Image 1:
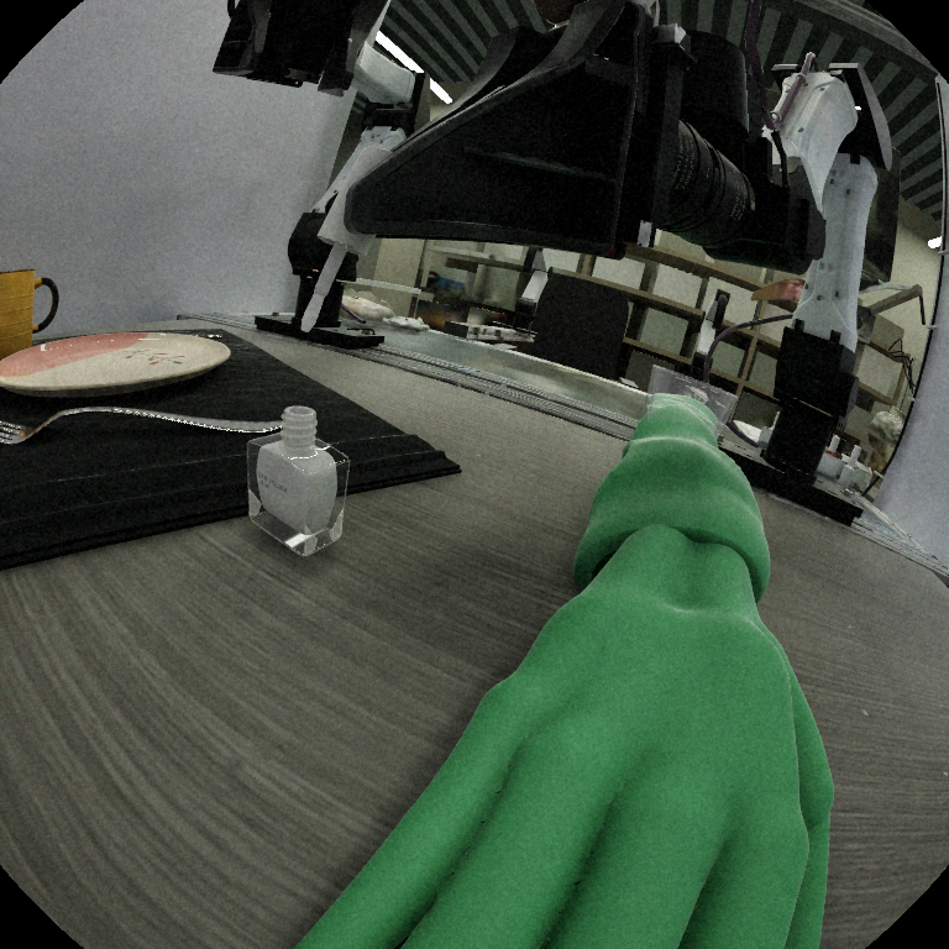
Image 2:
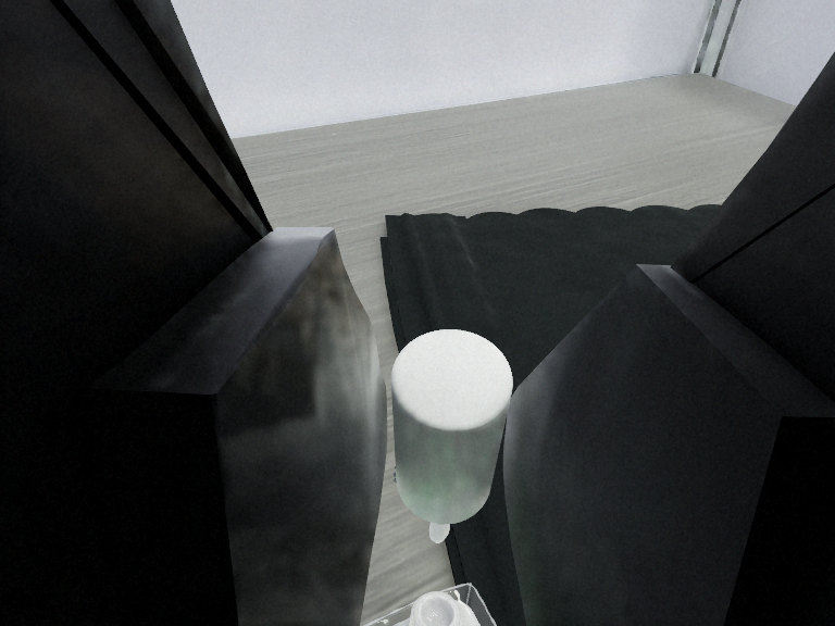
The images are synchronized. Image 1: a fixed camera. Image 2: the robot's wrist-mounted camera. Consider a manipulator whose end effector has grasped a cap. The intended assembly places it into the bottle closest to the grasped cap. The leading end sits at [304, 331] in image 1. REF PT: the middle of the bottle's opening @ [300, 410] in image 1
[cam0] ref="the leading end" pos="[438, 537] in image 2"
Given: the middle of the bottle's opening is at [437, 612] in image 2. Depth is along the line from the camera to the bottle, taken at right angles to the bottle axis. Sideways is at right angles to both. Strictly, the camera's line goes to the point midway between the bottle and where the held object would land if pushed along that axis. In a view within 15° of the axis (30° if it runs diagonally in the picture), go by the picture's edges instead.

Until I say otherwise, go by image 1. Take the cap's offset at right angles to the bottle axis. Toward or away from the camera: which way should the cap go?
Away from the camera
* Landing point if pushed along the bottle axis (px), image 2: [430, 603]
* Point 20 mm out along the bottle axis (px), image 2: [444, 561]
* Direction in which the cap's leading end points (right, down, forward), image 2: [0.00, 0.64, 0.77]
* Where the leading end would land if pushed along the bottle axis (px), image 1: [295, 411]
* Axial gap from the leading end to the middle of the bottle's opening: 25.2 mm
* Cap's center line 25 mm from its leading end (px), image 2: [443, 483]
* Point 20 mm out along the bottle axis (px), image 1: [307, 347]
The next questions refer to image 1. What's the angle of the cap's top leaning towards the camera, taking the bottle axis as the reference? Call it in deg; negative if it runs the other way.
-1
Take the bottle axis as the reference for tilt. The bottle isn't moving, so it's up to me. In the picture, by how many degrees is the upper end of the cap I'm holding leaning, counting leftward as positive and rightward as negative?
-14°
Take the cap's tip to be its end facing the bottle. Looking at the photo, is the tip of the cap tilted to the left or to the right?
To the left.
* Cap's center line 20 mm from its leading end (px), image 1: [331, 268]
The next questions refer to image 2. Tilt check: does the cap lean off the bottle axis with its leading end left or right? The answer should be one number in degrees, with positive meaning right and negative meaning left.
1
